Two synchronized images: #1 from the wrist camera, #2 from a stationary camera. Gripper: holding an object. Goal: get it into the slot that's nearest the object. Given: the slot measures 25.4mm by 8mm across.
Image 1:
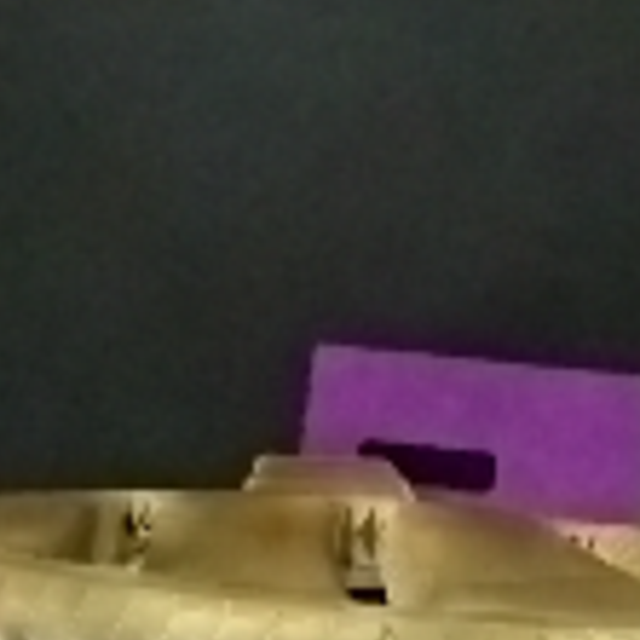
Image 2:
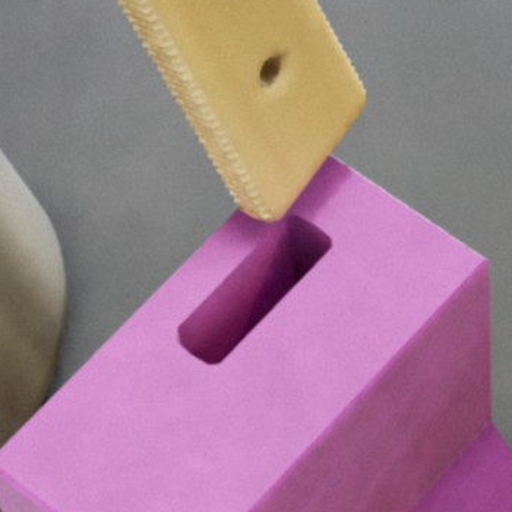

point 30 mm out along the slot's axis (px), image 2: [234, 164]
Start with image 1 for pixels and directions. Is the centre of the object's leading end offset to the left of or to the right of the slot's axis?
left
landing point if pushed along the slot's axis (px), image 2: [312, 183]
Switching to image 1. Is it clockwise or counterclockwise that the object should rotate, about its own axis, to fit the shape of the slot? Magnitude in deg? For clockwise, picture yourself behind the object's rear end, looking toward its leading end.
clockwise, 5 deg
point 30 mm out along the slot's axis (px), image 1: [422, 421]
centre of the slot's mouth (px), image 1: [425, 467]
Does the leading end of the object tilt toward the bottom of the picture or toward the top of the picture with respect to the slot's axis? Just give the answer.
up
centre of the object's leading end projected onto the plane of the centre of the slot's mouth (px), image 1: [325, 481]
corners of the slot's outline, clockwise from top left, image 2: [292, 209], [338, 240], [213, 370], [167, 337]
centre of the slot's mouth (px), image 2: [253, 288]
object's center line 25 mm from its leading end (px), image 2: [244, 45]
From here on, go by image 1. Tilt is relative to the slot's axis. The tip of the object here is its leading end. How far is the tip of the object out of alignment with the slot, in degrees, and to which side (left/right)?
5 degrees, left
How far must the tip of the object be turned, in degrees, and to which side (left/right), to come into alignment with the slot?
5 degrees, right
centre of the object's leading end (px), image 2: [310, 160]
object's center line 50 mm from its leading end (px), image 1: [329, 479]
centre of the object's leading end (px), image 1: [323, 473]
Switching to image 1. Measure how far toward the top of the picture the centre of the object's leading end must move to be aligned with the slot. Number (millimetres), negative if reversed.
3
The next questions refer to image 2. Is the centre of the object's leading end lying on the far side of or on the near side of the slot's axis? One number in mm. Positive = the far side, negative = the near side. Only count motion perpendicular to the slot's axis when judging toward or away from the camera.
15
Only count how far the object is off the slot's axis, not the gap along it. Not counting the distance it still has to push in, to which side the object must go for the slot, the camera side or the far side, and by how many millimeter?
To the camera side, 15 mm.
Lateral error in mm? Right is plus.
10 mm
